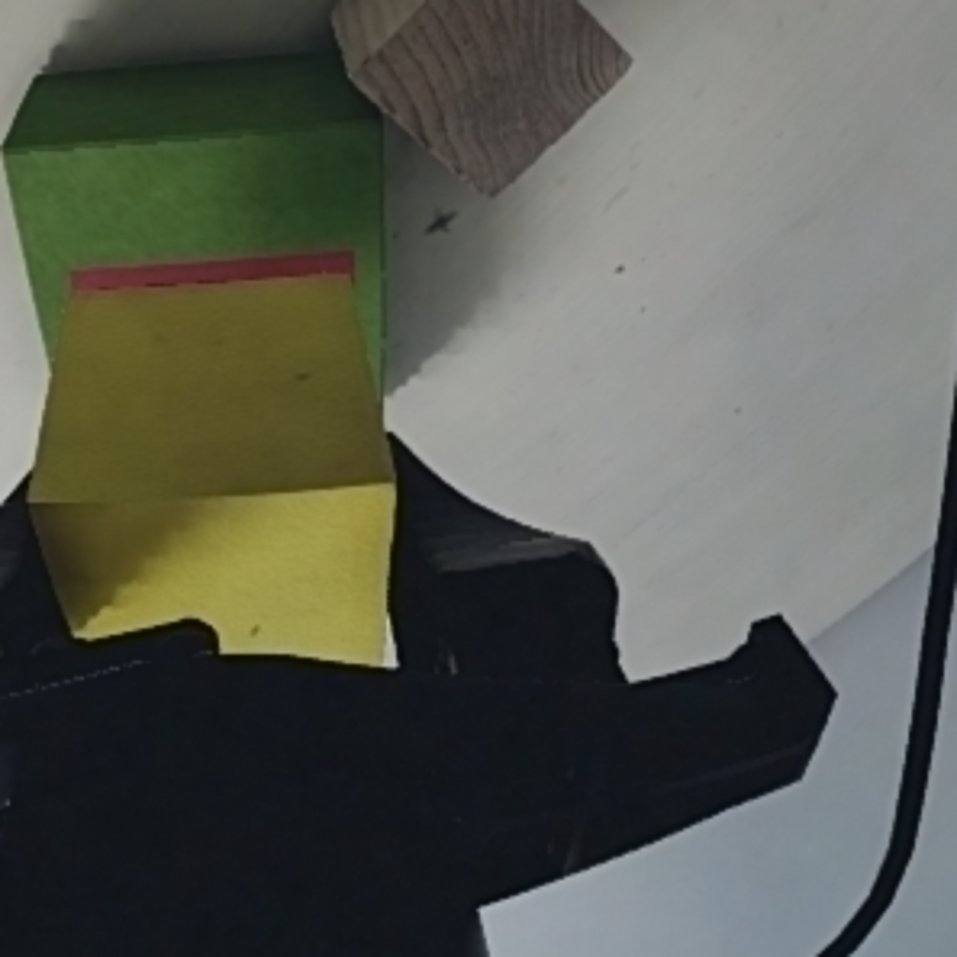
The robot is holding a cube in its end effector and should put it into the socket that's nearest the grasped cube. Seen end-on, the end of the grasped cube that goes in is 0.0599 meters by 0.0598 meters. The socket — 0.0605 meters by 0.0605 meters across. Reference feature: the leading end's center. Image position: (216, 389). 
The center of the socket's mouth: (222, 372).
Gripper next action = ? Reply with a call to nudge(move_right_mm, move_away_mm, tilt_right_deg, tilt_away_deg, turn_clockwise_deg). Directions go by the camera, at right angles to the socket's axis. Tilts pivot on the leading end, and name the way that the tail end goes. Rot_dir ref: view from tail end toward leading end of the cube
nudge(1.3, 24.5, -1, 0, -1)
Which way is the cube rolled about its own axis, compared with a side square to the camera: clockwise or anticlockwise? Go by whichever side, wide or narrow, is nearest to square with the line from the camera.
anticlockwise
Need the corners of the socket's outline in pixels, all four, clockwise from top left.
(93, 288), (331, 271), (336, 442), (127, 456)
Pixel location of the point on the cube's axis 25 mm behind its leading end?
(219, 467)
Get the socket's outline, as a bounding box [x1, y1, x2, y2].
[93, 271, 336, 456]
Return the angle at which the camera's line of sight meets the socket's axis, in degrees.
39.9 deg
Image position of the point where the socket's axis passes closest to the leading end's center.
(222, 464)
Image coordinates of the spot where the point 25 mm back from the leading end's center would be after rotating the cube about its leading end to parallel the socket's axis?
(216, 467)
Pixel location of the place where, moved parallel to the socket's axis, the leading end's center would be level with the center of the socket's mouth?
(217, 299)
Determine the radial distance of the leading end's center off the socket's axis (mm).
24.5 mm
